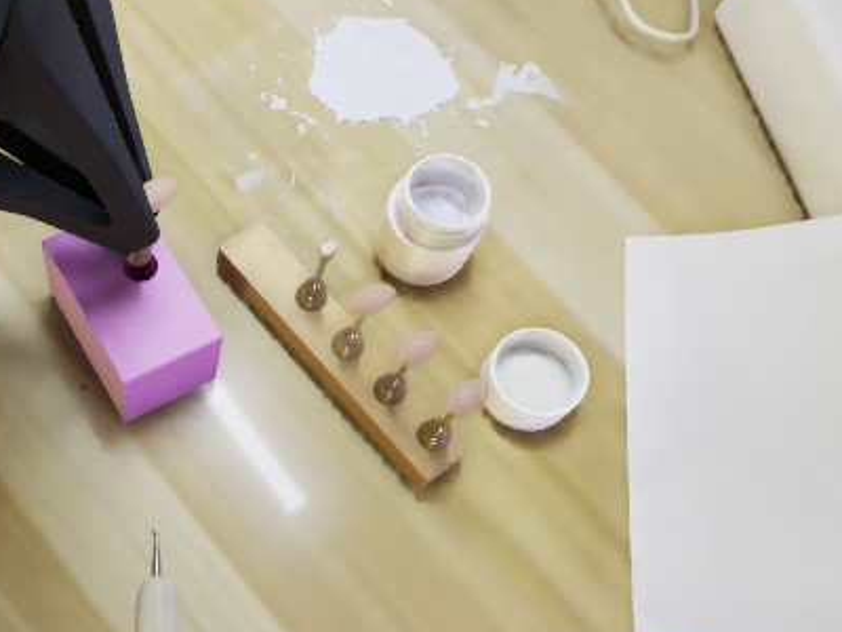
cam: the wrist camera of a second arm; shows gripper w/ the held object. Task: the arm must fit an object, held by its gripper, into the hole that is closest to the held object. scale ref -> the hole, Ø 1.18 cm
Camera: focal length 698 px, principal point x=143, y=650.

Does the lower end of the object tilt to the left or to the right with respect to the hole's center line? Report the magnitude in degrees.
Left, 13 degrees
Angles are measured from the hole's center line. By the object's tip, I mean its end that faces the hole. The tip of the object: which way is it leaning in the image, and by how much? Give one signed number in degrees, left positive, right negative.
13°
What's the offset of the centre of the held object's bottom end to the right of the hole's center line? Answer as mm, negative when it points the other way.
-1.9
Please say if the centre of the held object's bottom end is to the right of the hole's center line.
No
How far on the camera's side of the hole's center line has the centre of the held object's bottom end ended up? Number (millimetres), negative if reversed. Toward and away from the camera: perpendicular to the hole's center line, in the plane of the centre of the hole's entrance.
-3.2
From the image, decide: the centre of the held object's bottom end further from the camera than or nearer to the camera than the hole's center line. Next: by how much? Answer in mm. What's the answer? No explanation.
Further, 3.2 mm
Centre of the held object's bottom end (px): x=134, y=250
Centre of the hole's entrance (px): x=140, y=265
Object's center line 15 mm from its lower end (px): x=145, y=217
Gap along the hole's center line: 2.8 mm
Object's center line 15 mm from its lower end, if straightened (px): x=133, y=213
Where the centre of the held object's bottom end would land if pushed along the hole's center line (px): x=134, y=257
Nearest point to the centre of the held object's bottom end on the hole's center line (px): x=140, y=259
